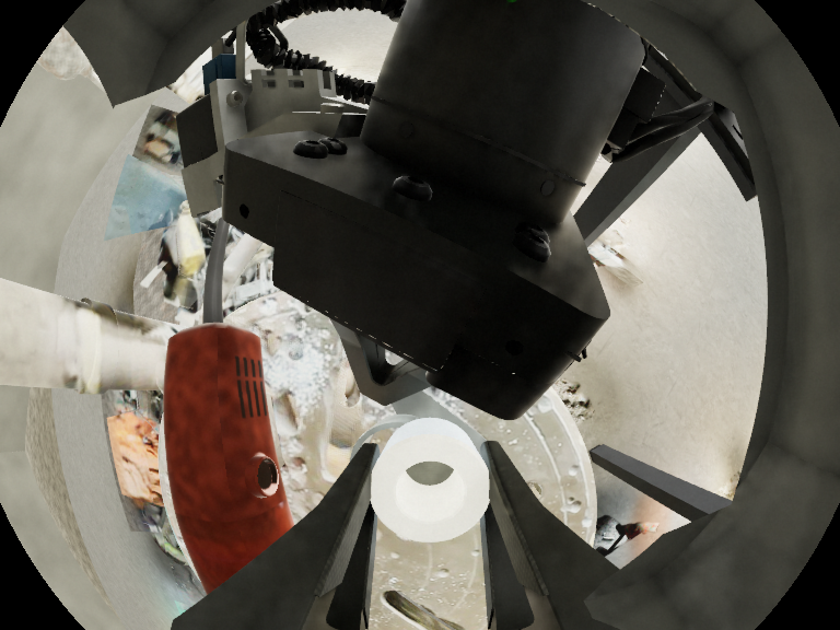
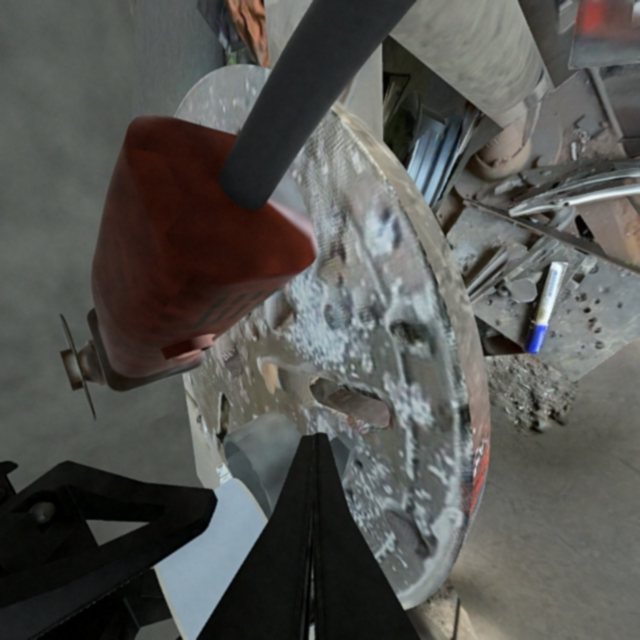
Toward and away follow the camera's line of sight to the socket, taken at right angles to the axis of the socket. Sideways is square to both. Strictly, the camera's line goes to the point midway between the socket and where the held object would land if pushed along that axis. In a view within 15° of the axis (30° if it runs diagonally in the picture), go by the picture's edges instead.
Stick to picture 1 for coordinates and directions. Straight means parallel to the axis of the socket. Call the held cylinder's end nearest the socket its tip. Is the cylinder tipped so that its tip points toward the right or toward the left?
Its tip points toward the left.
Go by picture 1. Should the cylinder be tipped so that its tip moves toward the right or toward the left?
Its tip should move toward the right.
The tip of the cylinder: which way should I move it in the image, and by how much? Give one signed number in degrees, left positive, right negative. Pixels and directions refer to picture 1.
-3.3°
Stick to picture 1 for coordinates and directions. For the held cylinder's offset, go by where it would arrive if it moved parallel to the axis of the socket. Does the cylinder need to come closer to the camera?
No.
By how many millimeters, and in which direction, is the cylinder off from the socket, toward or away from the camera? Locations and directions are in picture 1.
8.4 mm toward the camera
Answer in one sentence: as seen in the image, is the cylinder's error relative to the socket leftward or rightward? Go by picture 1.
Its error is rightward.
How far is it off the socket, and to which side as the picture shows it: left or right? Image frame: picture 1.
9.9 mm to the right
